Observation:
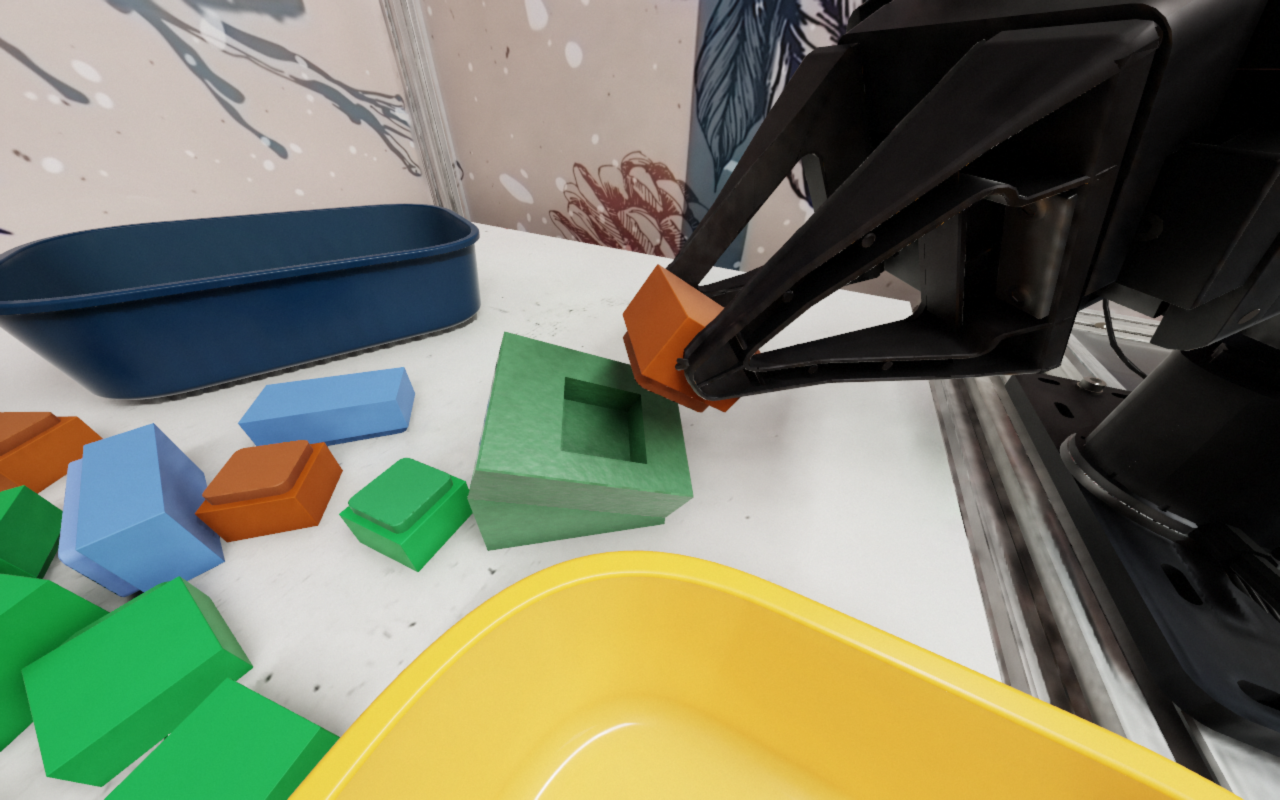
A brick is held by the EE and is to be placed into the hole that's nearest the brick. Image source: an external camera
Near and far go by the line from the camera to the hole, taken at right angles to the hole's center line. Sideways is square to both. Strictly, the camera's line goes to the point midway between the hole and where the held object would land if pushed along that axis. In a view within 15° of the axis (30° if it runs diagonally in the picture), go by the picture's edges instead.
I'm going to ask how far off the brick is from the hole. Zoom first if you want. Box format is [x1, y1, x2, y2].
[520, 310, 790, 580]
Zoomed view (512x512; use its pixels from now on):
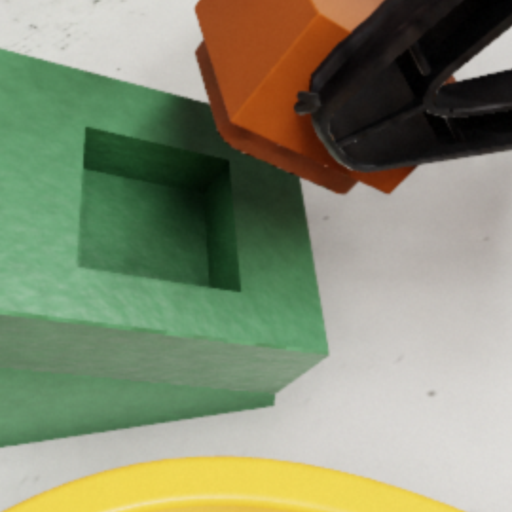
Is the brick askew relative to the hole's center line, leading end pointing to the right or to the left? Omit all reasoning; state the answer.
left
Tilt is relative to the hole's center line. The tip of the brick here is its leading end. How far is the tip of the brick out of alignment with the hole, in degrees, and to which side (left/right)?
3 degrees, left
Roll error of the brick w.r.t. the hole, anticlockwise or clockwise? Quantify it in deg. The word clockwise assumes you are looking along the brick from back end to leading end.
0 degrees
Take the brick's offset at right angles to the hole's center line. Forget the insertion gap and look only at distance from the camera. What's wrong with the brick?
Too close to the camera.
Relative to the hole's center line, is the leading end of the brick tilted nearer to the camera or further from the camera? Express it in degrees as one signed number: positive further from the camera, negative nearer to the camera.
-17
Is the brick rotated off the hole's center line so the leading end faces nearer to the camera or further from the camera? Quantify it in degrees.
nearer, 17 degrees
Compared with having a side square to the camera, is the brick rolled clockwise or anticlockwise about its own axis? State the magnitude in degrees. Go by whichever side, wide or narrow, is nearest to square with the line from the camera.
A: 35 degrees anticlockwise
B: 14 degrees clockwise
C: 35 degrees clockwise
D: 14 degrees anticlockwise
A
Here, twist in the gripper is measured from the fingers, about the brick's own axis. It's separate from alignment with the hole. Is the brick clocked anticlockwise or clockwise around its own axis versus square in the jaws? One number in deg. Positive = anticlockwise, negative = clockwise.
0
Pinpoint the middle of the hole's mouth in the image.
(161, 207)
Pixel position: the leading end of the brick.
(269, 121)
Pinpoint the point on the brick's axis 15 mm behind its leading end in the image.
(326, 53)
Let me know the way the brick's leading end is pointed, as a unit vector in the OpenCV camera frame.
[-0.57, 0.68, 0.46]
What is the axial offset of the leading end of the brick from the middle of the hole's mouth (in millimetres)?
38.5 mm
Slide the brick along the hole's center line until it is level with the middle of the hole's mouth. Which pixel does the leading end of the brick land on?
(180, 236)
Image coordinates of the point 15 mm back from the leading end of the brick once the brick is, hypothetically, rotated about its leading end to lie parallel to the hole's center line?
(315, 60)
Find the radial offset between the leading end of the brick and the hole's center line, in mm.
7.5 mm
